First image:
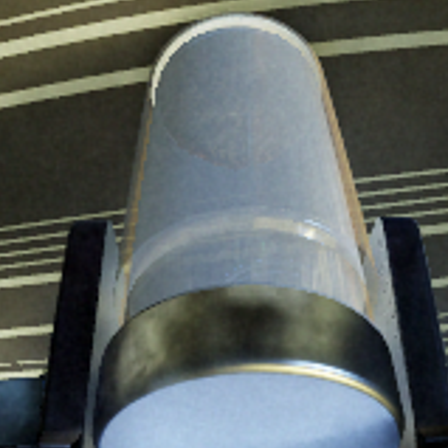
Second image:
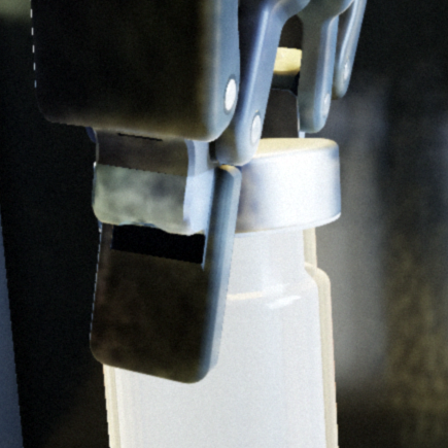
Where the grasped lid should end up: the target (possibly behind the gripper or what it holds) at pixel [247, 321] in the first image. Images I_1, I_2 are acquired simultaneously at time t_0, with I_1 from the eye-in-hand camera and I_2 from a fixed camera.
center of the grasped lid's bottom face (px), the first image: (246, 381)
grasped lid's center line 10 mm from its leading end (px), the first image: (248, 438)
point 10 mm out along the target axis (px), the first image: (250, 372)
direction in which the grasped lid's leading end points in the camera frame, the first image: [-0.04, -0.68, 0.73]
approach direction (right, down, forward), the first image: [-0.04, -0.68, 0.74]
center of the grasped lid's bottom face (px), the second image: (217, 222)
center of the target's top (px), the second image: (210, 274)
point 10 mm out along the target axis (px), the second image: (206, 223)
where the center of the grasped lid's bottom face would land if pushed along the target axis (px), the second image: (220, 275)
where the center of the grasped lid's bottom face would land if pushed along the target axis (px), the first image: (243, 330)

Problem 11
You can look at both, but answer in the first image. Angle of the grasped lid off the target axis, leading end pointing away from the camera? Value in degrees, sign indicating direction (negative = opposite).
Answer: 0

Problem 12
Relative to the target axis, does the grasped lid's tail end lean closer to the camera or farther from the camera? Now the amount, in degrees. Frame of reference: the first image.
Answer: 0 degrees

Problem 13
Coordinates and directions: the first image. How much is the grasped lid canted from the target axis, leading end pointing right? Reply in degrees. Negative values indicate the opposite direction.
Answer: 0

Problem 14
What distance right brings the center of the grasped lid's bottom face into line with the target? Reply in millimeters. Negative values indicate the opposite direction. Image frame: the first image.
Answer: 0.7

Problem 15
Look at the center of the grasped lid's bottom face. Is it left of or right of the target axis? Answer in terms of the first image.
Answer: left

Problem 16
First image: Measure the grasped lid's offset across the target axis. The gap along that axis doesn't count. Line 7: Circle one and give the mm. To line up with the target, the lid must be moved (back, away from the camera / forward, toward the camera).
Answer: Forward, toward the camera, 2.1 mm

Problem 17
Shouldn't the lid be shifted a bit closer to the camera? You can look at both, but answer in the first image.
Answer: Yes
